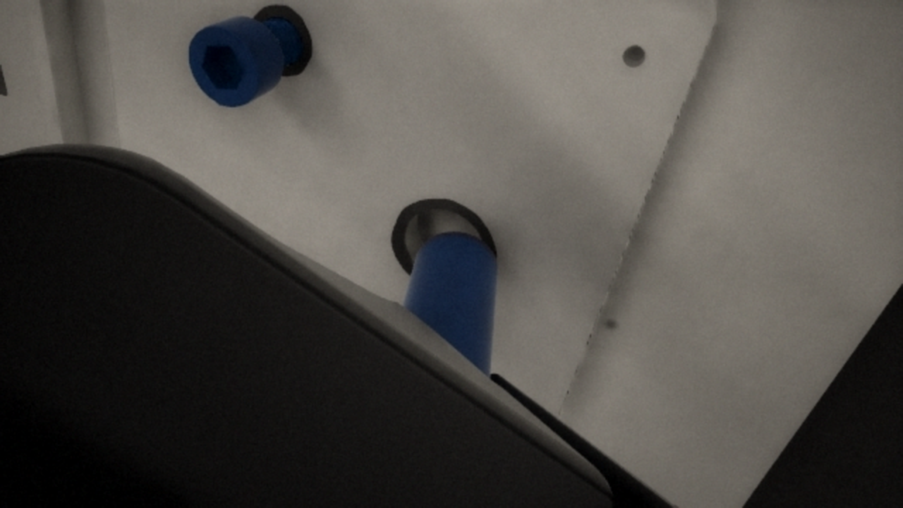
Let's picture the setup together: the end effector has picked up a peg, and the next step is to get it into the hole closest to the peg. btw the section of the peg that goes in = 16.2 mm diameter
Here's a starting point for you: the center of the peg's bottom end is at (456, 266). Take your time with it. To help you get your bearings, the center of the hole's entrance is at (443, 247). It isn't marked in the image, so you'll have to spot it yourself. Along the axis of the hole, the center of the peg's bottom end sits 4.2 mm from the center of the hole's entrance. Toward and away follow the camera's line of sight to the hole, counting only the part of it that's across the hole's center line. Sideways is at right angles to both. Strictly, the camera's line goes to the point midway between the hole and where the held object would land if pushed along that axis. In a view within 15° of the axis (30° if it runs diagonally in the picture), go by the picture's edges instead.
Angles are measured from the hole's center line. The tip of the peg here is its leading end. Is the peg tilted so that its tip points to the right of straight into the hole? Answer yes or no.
no

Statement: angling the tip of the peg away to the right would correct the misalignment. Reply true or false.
true

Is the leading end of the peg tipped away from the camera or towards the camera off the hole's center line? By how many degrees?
away, 6°

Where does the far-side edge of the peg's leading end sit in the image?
(438, 296)

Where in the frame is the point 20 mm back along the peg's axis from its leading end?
(445, 329)

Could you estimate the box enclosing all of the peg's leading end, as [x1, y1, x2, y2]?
[415, 230, 497, 300]

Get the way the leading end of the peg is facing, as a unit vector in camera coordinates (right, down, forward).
[0.10, -0.51, 0.85]

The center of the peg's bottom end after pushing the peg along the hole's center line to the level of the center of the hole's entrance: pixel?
(462, 255)

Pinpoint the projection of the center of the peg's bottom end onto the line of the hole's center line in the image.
(436, 258)
